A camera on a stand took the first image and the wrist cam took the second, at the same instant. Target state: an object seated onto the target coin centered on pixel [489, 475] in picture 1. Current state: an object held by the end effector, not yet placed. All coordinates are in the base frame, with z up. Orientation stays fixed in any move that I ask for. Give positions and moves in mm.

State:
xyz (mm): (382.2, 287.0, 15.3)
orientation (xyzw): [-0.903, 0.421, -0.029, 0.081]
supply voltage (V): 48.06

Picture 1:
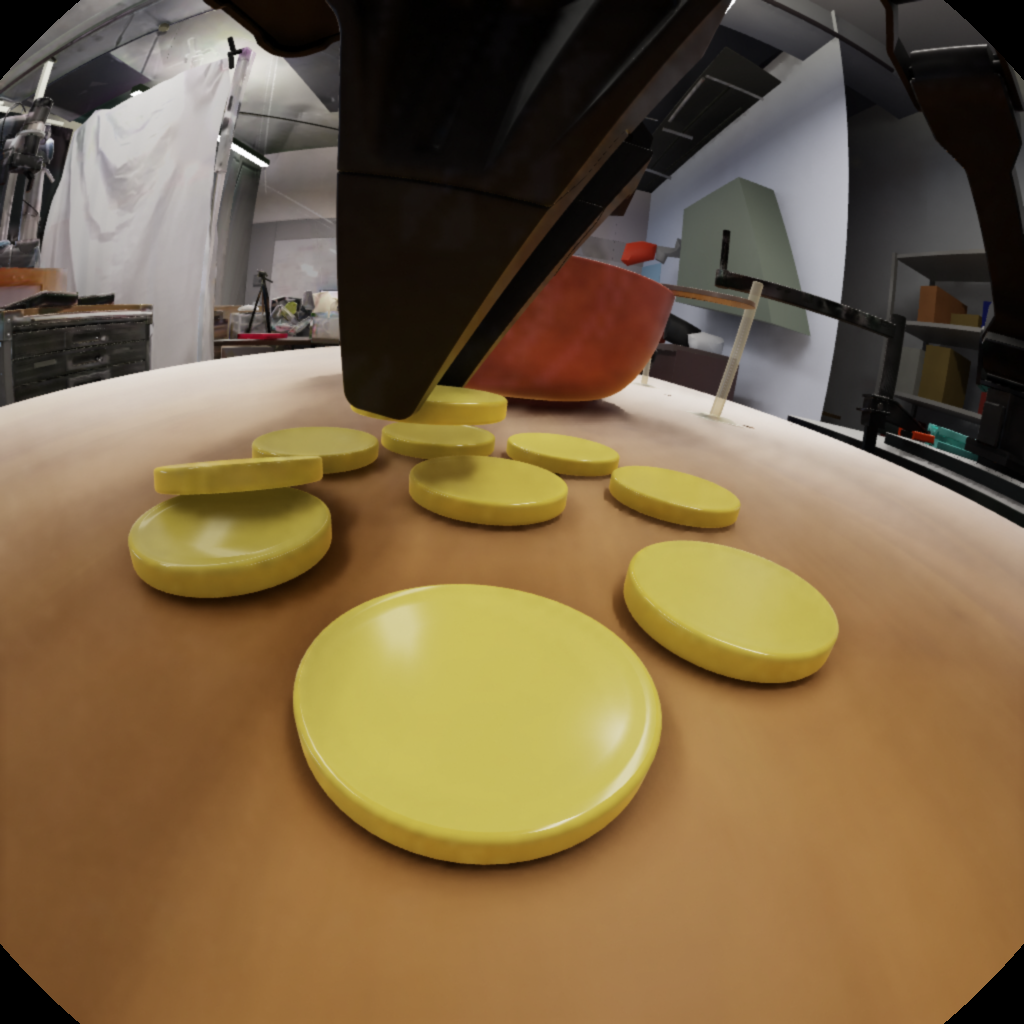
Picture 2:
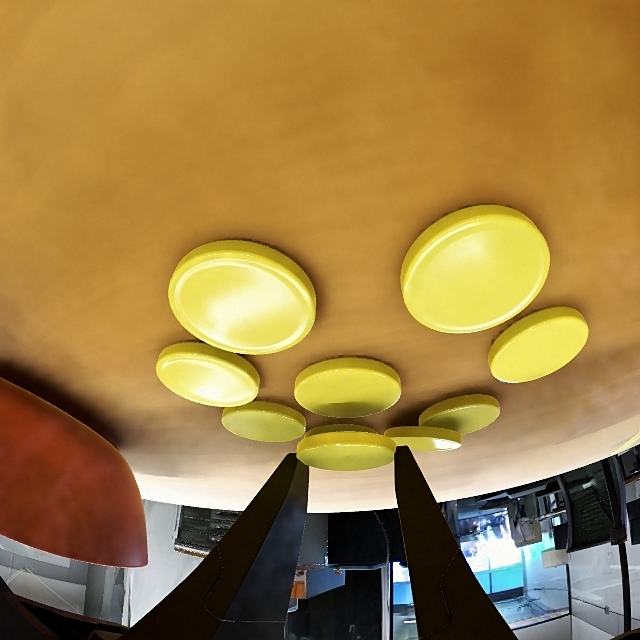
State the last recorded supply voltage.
48.06 V

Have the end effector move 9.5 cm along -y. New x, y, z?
(382.2, 192.0, 15.3)

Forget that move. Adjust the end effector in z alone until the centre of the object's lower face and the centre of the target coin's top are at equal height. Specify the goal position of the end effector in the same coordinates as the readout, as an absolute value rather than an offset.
(382.2, 287.0, 5.6)
